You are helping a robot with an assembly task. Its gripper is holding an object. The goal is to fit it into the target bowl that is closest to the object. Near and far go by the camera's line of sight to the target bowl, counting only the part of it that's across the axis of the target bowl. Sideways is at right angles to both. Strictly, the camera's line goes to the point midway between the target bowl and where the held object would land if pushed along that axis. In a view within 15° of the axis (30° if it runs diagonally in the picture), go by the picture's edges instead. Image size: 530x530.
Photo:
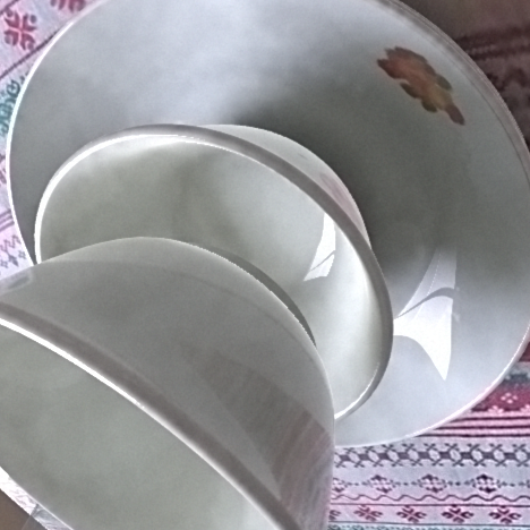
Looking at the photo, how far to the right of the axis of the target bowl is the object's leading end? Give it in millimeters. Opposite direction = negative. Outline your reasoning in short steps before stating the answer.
Leading end at (224, 329), target bowl at (194, 310)
Gap along the axis ≈ 7.1 mm
Pushed straight in, it lands at (234, 311)
Its miss has a component of 34.6 px right
Scale that way ≈ 3.67 px/mm
Offset = 34.6 / 3.67 = 9.4 mm
=> +9.4

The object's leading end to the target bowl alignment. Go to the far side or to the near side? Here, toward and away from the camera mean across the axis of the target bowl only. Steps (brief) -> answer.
Leading end at (224, 329), target bowl at (194, 310)
Gap along the axis ≈ 7.1 mm
Pushed straight in, it lands at (234, 311)
Its miss has a component of 19.2 px to the near side
Scale that way ≈ 2.52 px/mm
Offset = 19.2 / 2.52 = 7.6 mm
=> far side

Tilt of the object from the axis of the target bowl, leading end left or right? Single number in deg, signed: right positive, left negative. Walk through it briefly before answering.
Leading end at (224, 329)
50 mm back along its center line: (108, 481)
If it were straight, that would be at (136, 488)
The difference has a component of 28.1 px left
At about 4.63 px/mm, that's 28.1 / 4.63 = 6.1 mm
Its back end leans asin(6.1 / 50) = 7° that way, so its leading end points right
=> +7

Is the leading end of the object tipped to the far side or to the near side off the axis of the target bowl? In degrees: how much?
7 degrees to the near side

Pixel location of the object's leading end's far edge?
(195, 373)

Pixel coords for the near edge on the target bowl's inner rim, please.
(279, 174)

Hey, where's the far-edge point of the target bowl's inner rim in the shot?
(146, 397)
